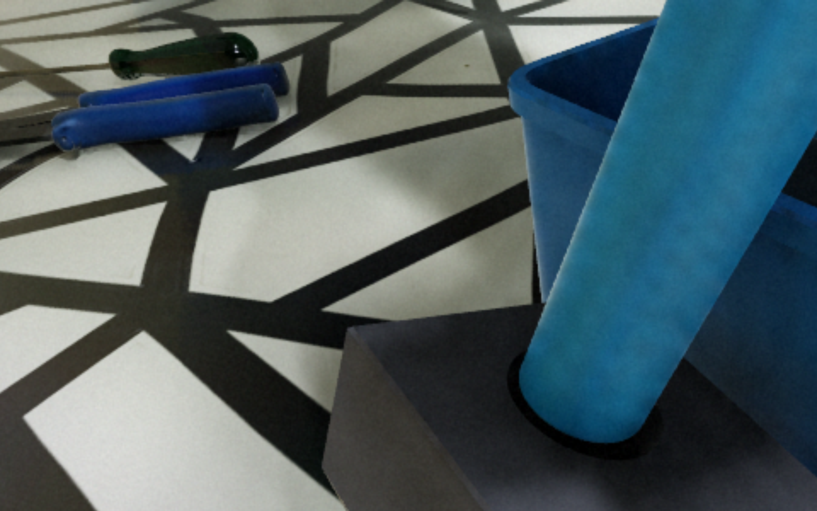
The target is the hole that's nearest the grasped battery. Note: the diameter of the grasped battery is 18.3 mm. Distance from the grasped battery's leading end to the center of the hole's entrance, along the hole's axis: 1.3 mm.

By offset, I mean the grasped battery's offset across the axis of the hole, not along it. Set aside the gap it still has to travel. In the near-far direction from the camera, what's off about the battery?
It's too near the camera.
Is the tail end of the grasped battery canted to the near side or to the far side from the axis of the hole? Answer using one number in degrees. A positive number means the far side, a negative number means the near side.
-1
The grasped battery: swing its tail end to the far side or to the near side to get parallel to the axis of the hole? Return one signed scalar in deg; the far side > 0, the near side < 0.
1
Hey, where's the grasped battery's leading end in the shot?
[580, 397]
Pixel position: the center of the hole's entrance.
[587, 398]
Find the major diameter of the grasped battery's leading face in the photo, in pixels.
134 px
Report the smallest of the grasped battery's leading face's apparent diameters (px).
78 px
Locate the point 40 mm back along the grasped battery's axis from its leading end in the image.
[724, 103]
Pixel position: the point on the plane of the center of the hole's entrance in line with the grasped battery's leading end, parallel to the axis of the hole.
[577, 404]
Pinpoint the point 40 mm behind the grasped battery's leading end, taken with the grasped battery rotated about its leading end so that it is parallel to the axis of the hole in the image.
[727, 103]
